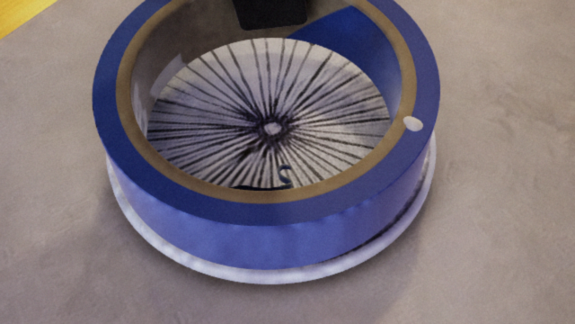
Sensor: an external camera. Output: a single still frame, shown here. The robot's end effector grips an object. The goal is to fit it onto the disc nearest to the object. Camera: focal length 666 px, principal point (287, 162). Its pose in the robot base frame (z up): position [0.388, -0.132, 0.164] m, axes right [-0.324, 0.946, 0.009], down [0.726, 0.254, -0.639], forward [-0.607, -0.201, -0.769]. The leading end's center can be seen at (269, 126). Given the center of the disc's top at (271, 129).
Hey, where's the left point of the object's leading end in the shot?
(113, 131)
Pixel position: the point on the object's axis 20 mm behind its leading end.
(266, 83)
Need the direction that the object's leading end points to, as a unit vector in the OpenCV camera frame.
[0.01, 0.56, 0.83]
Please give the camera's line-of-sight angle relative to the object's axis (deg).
37°
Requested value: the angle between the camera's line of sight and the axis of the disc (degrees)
43°
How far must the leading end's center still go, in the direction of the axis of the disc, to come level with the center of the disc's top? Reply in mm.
6.6 mm
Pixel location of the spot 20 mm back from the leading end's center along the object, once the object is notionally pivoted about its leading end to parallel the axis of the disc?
(268, 78)
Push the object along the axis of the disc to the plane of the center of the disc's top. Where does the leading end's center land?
(269, 141)
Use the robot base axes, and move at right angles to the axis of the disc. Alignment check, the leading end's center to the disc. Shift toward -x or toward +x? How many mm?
-x, 4.7 mm
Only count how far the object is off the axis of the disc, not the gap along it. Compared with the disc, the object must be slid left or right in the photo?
Right
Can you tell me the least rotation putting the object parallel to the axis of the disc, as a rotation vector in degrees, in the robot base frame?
[1, -6, 0]
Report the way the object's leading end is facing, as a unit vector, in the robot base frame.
[-0.11, -0.02, -0.99]
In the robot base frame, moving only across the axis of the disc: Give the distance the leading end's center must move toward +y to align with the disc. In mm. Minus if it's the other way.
-0.9
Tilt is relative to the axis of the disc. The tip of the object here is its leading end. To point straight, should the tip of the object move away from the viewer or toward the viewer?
toward
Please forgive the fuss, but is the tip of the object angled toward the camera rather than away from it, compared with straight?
No
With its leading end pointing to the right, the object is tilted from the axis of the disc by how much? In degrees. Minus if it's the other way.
+1
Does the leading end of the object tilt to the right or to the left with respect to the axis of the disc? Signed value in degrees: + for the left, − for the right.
-1
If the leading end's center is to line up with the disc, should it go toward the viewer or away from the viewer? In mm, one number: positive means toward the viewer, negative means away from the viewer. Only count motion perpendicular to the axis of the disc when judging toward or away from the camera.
-4.7
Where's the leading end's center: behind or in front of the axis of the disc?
in front
